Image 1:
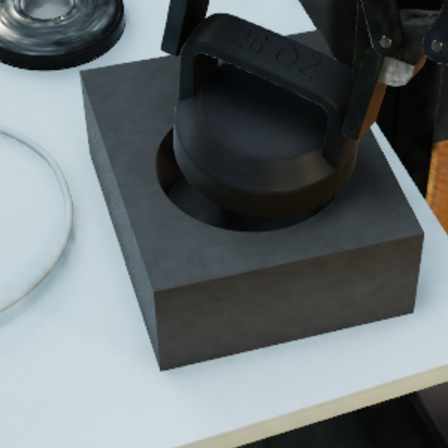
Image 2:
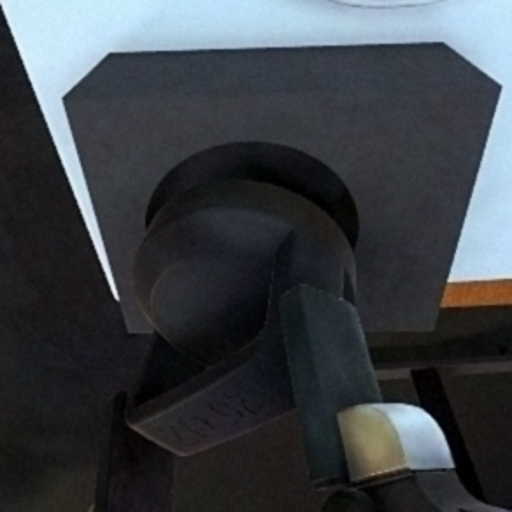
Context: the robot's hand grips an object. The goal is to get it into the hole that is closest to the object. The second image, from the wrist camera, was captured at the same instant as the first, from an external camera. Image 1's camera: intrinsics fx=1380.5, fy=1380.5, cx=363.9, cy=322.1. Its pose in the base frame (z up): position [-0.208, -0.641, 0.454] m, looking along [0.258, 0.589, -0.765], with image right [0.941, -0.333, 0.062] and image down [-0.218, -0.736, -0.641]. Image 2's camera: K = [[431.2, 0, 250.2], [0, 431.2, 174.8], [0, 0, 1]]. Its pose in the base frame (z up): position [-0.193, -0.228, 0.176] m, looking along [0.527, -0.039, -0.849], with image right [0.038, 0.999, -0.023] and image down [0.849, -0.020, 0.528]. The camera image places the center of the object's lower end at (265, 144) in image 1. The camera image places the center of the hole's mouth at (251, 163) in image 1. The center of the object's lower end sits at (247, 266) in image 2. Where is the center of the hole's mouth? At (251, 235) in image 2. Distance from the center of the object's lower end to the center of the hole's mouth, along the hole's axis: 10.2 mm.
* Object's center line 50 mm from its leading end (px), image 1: (273, 61)
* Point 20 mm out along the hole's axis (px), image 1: (251, 127)
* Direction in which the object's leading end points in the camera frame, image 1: [-0.12, 0.54, 0.84]
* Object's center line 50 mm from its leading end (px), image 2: (216, 399)
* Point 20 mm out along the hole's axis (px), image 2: (250, 273)
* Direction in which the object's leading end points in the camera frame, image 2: [0.16, -0.54, 0.83]
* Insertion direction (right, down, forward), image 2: [0.02, -0.53, 0.85]
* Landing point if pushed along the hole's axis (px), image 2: (248, 247)
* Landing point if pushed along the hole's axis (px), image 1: (265, 162)

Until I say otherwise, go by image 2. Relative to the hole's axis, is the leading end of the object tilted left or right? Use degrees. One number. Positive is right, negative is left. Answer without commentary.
8

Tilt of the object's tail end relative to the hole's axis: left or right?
Left

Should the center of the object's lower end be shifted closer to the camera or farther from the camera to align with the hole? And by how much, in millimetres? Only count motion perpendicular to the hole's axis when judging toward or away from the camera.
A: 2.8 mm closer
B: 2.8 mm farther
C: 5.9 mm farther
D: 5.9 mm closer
D

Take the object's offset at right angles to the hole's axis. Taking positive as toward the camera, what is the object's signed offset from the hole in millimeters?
-5.9 mm
